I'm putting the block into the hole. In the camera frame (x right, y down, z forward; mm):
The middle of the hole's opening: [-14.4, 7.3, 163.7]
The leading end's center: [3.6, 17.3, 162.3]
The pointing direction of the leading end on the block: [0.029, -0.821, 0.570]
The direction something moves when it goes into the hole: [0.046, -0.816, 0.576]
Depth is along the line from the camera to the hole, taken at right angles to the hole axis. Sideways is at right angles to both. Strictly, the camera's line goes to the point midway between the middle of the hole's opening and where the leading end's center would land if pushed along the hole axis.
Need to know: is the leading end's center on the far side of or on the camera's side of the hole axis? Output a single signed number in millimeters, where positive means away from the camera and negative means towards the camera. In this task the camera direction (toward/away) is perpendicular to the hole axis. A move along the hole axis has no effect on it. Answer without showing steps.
3

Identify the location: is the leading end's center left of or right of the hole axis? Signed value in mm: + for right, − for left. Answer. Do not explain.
19

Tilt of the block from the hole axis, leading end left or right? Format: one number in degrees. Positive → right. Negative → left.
-1
